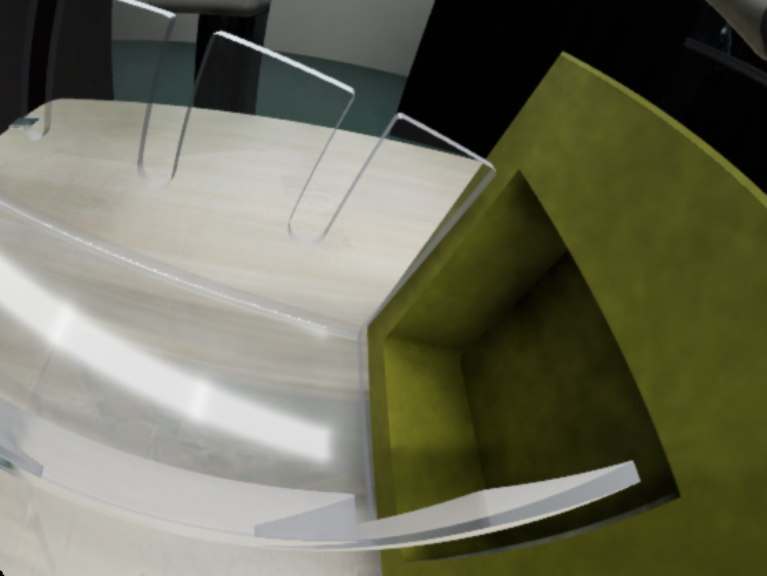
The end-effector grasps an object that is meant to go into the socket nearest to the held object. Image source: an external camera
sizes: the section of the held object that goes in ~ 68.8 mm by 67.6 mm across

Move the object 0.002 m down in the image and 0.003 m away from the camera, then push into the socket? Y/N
No. That move goes the wrong way. Swing the object's rear end 4 degrees away from the camera, pivoting on its leading end. Shift the object 0.002 m down in the image and 0.003 m towards the camera. Then guide it straight in.

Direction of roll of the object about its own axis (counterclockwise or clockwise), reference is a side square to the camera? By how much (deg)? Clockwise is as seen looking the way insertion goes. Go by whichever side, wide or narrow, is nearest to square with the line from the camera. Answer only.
counterclockwise, 33 degrees
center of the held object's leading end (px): [433, 377]
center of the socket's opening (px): [462, 389]
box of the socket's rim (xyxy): [383, 168, 680, 562]
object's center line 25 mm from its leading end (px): [319, 353]
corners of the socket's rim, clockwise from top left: [519, 168], [680, 496], [402, 562], [383, 340]
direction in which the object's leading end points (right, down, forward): [0.83, 0.33, 0.45]
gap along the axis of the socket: 0.006 m
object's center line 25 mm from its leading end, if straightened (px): [316, 355]
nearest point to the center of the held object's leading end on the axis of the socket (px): [439, 386]
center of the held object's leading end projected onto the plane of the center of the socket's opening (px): [455, 380]
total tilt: 4 degrees
